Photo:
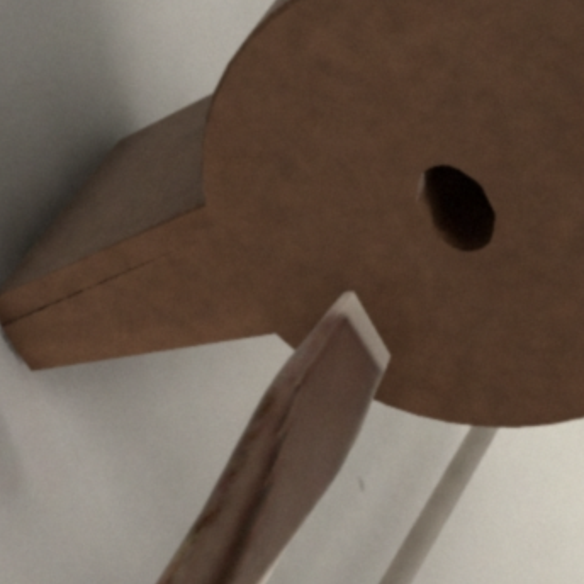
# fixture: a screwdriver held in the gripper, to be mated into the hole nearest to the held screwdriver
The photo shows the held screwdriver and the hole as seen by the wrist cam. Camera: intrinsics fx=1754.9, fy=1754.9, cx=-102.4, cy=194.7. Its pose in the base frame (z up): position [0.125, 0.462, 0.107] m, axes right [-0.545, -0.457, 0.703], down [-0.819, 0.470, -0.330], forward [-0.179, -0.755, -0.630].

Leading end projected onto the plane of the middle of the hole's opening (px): (454, 144)
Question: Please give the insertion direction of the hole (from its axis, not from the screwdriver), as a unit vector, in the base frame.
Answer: [0.00, -1.00, 0.00]
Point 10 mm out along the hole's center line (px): (427, 270)
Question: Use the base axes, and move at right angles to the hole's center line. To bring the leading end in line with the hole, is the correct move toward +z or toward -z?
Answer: -z
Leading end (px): (367, 324)
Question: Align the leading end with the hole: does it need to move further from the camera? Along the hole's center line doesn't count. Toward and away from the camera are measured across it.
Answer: Yes
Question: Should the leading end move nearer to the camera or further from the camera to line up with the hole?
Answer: Further
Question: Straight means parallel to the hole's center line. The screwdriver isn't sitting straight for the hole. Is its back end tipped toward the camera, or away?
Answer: Away
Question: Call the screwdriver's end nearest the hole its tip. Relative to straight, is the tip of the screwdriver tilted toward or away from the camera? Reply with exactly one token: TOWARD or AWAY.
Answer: TOWARD
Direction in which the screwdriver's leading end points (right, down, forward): [0.54, -0.58, 0.61]
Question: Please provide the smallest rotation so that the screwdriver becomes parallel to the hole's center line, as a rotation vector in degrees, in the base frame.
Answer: [11, 0, -4]
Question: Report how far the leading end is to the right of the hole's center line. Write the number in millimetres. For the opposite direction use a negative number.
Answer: -2.2
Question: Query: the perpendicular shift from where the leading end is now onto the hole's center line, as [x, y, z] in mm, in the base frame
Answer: [-5.2, 0.0, -2.7]
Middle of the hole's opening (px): (455, 208)
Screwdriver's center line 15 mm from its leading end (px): (277, 473)
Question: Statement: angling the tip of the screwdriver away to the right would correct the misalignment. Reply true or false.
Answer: false
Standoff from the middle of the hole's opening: 27.4 mm
